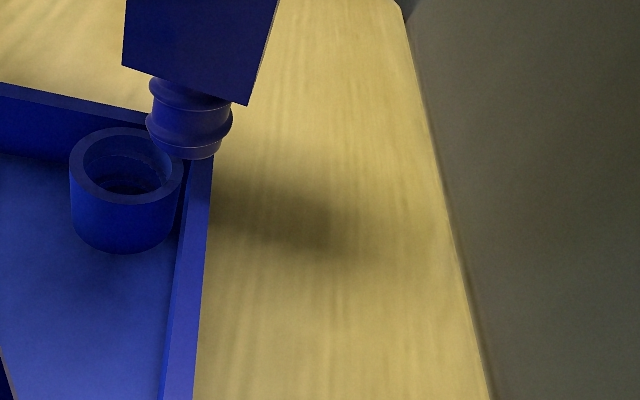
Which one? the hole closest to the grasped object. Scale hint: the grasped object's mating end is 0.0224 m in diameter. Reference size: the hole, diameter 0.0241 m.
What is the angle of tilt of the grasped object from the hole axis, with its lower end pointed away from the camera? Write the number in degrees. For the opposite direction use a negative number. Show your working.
Lower end at (185, 138)
30 mm back along its center line: (204, 42)
If it were straight, that would be at (202, 49)
The difference has a component of 7.7 px further from the camera
At about 2.23 px/mm, that's 7.7 / 2.23 = 3.5 mm
Its top leans asin(3.5 / 30) = 7° that way, so its lower end points nearer to the camera
Final answer: -7
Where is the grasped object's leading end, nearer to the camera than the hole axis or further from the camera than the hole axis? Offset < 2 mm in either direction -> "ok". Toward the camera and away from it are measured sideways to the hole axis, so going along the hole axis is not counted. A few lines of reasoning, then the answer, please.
Lower end at (185, 138), hole at (129, 163)
Gap along the axis ≈ 13.1 mm
Pushed straight in, it lands at (179, 168)
Its miss has a component of 2.1 px further from the camera
Scale that way ≈ 2.38 px/mm
Offset = 2.1 / 2.38 = 0.9 mm
Final answer: ok
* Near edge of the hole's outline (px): (123, 194)
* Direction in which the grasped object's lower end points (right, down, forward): [-0.34, 0.71, 0.61]
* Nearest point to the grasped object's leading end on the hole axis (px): (131, 131)
